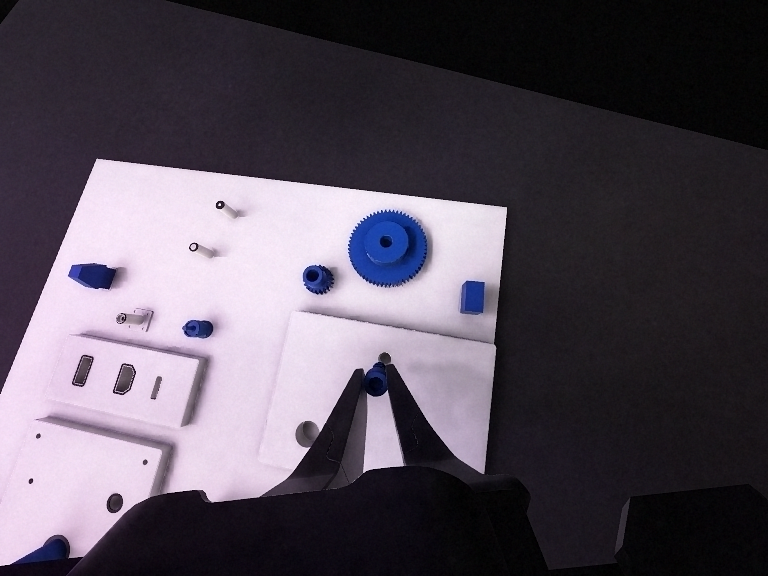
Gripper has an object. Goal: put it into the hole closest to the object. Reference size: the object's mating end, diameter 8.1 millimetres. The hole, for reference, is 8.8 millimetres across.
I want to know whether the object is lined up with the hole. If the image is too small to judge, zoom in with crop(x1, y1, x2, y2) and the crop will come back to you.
crop(330, 330, 430, 430)
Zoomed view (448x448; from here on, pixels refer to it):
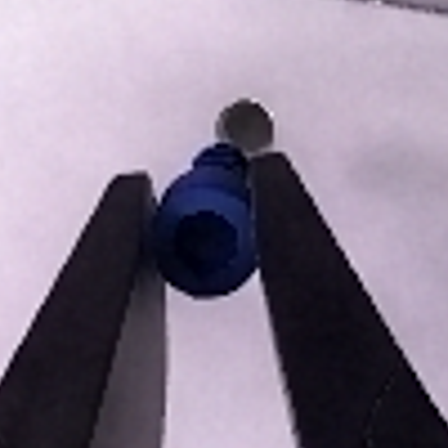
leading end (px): [221, 172]
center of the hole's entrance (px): [244, 129]
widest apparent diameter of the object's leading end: 62 px
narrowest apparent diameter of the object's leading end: 60 px
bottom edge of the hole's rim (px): [244, 158]
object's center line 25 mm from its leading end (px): [207, 232]
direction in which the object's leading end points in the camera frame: [0.04, 0.02, 1.00]

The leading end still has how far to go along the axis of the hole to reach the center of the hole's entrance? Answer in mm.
Can't tell exactly when looking along the axis: probably 28 to 49 mm. A look from the side would help.
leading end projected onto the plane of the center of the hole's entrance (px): [239, 155]

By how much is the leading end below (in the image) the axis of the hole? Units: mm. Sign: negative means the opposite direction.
+4.0

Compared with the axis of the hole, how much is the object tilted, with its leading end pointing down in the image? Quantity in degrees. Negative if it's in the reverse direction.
-10

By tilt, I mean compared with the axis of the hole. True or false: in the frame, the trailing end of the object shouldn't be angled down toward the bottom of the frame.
True
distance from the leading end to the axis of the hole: 4.1 mm
